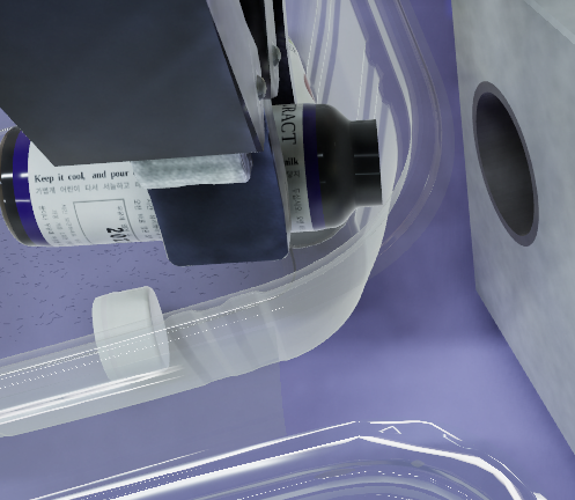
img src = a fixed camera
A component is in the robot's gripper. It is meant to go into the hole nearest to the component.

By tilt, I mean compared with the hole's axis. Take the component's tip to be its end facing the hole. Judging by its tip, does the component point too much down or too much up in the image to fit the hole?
down
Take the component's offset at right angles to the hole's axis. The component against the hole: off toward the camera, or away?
toward the camera
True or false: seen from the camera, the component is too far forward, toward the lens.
True
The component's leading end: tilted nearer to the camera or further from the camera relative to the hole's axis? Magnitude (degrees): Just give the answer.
8 degrees nearer
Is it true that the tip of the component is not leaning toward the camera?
No
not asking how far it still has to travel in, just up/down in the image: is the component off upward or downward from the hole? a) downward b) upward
b
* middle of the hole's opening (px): (503, 164)
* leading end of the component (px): (380, 162)
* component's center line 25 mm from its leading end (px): (246, 171)
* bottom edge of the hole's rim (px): (522, 236)
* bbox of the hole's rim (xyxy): [476, 92, 534, 235]
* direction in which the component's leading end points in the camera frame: [0.99, -0.06, -0.08]
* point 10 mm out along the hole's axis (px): (455, 178)
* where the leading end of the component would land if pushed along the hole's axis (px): (509, 126)
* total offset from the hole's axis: 12.0 mm
